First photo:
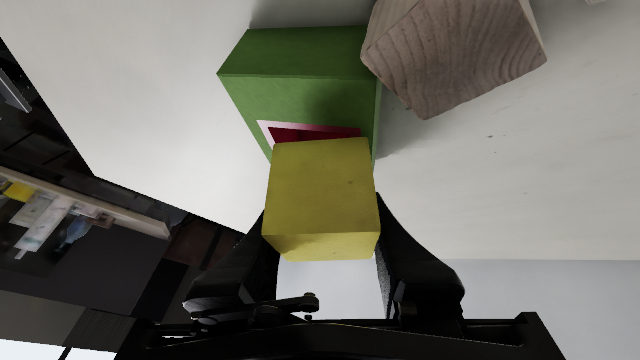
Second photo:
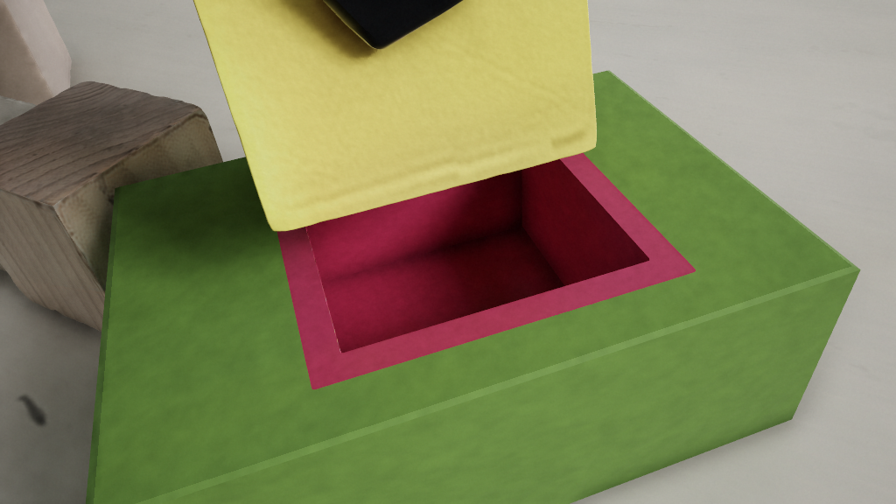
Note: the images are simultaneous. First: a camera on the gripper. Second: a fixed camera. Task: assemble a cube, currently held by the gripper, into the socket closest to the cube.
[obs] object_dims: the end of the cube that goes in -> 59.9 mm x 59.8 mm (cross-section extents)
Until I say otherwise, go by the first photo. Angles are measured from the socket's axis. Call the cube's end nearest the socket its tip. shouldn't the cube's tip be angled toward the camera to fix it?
yes
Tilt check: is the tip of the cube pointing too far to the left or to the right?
left
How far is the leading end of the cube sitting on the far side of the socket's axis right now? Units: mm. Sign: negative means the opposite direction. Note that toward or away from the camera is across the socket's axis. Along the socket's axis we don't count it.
-8
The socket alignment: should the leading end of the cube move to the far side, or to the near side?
Far side
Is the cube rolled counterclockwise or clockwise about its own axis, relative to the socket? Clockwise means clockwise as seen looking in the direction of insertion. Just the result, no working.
Clockwise
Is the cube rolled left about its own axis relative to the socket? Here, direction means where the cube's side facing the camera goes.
No
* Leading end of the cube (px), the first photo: (323, 167)
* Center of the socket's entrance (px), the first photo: (314, 156)
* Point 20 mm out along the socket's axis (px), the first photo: (307, 178)
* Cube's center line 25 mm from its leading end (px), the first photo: (324, 197)
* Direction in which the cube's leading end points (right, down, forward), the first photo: [0.00, -0.85, 0.53]
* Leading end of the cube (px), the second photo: (407, 146)
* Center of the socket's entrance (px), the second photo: (449, 212)
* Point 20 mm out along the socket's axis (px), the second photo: (441, 131)
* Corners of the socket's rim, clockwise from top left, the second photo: (289, 174), (521, 116), (650, 260), (341, 355)
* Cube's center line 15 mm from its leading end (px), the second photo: (392, 76)
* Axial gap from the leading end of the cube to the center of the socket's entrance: 12 mm
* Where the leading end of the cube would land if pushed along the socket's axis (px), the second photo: (413, 190)
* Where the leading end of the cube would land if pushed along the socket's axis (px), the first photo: (327, 154)
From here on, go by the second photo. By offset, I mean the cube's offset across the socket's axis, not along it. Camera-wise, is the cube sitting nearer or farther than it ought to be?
farther
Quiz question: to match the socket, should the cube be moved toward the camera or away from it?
Toward it
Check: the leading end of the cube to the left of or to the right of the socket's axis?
Left
